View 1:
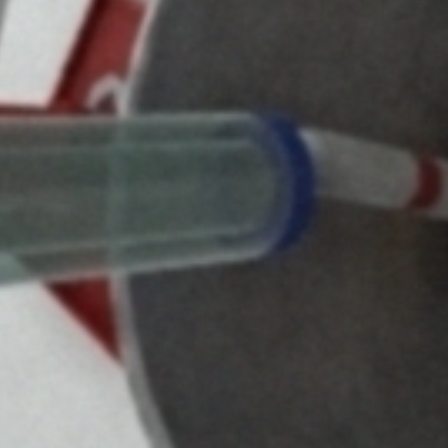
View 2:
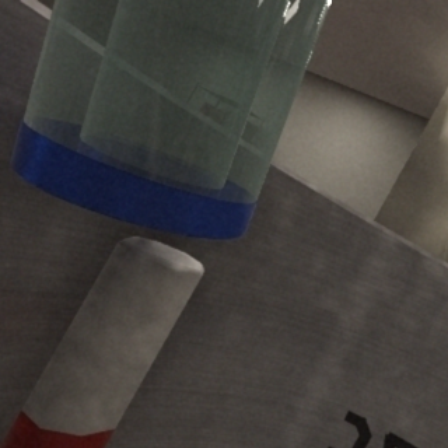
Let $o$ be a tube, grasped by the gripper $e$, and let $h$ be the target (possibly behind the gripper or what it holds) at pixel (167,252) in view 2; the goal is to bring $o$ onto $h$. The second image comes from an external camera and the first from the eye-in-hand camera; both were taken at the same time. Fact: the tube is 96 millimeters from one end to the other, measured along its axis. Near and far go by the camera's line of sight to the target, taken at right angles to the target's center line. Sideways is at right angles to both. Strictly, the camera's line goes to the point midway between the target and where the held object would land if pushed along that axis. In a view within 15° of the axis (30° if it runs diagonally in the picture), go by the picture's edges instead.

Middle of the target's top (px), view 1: [300, 157]
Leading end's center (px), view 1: [267, 184]
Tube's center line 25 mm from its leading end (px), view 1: [166, 190]
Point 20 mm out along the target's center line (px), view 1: [226, 141]
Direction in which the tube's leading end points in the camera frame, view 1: [0.68, 0.06, 0.73]
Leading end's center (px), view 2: [146, 200]
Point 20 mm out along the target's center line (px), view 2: [227, 148]
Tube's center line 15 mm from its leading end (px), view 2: [177, 105]
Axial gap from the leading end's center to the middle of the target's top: 7 mm
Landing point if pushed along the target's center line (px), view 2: [124, 239]
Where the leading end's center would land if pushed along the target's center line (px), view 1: [292, 188]
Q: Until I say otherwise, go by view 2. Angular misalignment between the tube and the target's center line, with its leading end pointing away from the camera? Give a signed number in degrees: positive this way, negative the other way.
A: 7
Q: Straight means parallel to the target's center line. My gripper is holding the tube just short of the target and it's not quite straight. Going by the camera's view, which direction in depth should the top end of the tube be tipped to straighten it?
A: Away from the camera
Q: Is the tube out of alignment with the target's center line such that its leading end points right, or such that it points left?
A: Right
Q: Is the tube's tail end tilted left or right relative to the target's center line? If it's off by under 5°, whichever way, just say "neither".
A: Left
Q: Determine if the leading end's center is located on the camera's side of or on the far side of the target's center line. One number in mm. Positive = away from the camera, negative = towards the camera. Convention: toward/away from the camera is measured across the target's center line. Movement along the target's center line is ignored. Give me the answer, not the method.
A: -3
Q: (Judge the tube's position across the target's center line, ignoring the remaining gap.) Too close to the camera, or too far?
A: Too close.
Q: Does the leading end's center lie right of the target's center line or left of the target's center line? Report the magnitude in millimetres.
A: 6 mm left
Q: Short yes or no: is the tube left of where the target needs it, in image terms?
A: Yes
